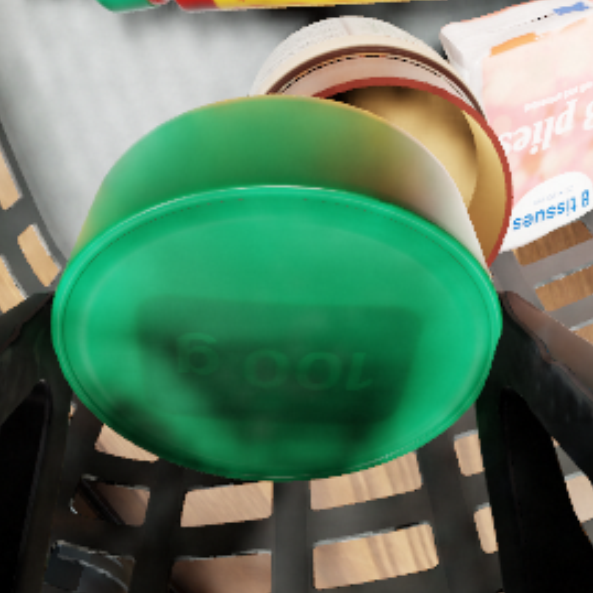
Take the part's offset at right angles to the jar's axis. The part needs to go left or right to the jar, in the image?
Right

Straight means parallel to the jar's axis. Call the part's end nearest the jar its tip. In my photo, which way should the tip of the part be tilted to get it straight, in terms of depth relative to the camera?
Away from the camera

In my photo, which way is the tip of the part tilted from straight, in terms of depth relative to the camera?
Toward the camera

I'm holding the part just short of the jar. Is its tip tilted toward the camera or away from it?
Toward the camera.

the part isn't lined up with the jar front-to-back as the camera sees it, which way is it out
forward, toward the camera

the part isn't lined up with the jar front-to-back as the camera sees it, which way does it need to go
back, away from the camera
